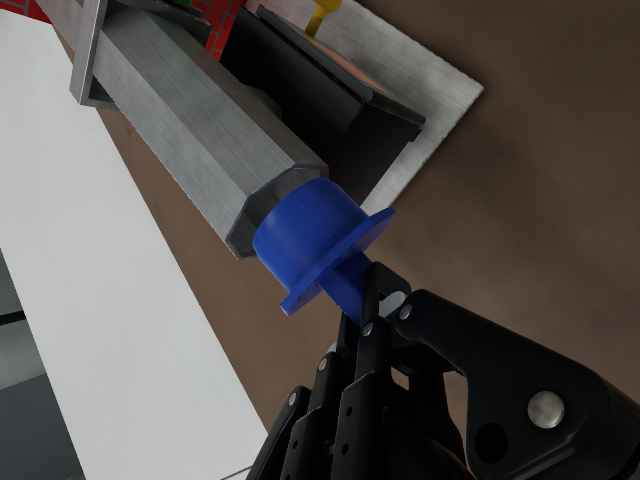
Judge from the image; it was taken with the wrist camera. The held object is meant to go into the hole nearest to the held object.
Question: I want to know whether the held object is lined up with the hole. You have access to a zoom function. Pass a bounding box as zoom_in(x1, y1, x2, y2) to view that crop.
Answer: zoom_in(180, 110, 420, 350)
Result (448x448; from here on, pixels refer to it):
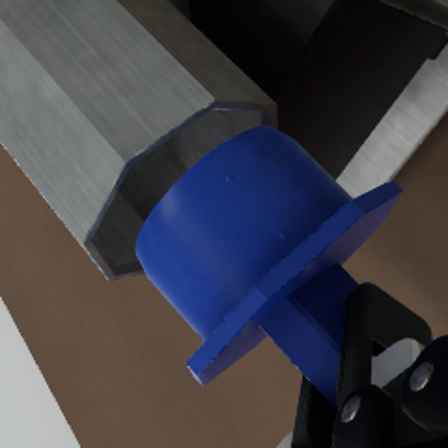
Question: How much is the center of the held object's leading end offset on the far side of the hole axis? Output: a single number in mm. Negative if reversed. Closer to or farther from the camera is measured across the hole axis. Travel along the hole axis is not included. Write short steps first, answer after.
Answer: Leading end at [208, 194], hole at [191, 195]
Gap along the axis ≈ 4.8 mm
Pushed straight in, it lands at [196, 181]
Its miss has a component of 7.2 px toward the camera
Scale that way ≈ 1.86 px/mm
Offset = 7.2 / 1.86 = 3.9 mm
Final answer: -3.9
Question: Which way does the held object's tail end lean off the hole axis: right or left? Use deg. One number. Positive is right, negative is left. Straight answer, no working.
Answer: 1
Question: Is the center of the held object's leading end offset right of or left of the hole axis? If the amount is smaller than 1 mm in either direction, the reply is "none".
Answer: right
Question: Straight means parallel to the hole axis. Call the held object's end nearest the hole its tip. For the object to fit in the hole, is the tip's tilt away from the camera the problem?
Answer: No
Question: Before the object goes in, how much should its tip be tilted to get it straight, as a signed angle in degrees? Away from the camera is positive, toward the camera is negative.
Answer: +9°
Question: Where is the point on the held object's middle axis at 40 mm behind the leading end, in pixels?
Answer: [320, 314]
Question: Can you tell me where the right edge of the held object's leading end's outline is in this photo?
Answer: [276, 130]
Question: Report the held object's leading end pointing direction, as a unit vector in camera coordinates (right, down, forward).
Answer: [-0.68, -0.71, 0.19]
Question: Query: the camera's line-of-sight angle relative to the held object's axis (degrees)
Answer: 73 degrees
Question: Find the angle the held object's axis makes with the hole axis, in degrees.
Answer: 9 degrees
